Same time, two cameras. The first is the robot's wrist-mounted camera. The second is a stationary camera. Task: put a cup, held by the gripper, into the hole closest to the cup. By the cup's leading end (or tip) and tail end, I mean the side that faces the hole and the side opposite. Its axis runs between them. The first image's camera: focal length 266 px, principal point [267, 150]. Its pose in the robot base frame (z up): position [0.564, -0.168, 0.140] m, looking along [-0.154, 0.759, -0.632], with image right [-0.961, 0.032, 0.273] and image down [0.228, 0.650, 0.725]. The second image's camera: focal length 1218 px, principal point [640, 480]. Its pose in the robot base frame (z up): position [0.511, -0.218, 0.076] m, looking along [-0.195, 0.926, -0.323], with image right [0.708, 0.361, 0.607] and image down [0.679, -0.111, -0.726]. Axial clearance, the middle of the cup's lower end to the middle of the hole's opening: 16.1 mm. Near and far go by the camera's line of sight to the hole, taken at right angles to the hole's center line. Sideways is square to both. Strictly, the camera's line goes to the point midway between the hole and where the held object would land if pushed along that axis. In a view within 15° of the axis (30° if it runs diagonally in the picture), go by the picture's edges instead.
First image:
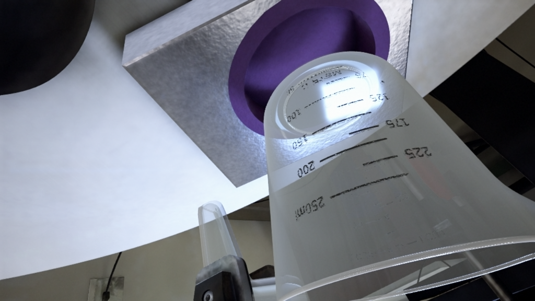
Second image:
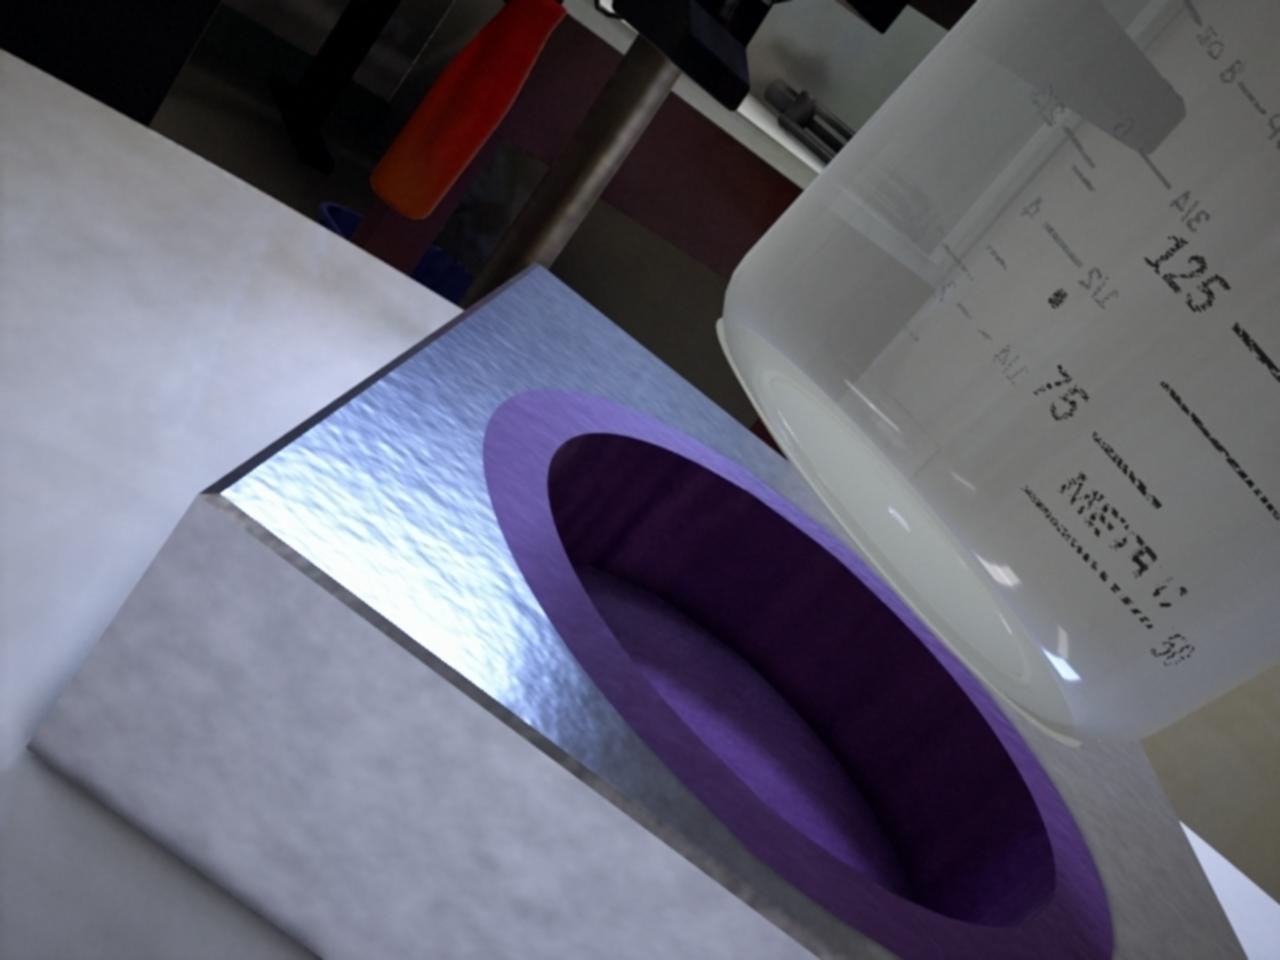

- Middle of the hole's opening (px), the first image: [310, 79]
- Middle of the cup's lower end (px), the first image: [327, 103]
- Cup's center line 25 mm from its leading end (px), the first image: [342, 141]
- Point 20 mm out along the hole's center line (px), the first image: [326, 102]
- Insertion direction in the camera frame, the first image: [-0.27, -0.73, 0.63]
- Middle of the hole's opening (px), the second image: [809, 649]
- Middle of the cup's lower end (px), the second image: [890, 526]
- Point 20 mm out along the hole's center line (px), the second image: [927, 525]
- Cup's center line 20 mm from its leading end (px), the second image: [1030, 413]
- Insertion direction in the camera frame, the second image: [-0.61, 0.73, 0.32]
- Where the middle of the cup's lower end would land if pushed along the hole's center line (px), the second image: [800, 622]
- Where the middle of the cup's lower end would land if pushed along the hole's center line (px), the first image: [315, 85]
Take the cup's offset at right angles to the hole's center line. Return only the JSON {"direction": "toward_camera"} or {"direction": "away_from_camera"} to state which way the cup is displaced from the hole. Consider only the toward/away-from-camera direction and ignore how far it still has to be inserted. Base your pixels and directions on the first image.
{"direction": "away_from_camera"}
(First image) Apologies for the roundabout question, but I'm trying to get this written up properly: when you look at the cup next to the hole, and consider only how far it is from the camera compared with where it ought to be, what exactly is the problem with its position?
It's too far from the camera
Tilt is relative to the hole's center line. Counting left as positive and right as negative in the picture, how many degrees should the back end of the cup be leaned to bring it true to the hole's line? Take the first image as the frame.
-8.6°
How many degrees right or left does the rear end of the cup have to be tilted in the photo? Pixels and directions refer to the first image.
8.6° right.
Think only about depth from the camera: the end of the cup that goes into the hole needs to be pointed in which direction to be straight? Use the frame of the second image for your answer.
Away from the camera
